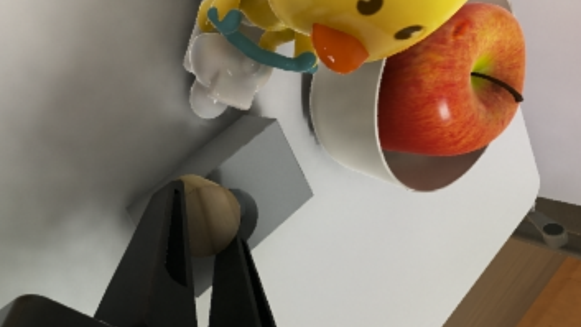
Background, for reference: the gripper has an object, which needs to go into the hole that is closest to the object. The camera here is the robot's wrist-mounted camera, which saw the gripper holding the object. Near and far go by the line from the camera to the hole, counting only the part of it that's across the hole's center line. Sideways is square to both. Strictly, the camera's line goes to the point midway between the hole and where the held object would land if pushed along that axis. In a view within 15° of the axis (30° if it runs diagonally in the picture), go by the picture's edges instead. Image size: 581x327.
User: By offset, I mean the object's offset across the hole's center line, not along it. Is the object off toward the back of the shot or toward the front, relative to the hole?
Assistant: Toward the front
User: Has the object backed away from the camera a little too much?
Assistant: No
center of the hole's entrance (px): (229,220)
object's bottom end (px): (187,207)
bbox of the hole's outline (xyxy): [198, 188, 257, 251]
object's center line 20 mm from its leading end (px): (206,220)
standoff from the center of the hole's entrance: 1.3 mm
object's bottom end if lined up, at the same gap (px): (230,221)
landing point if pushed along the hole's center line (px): (186,206)
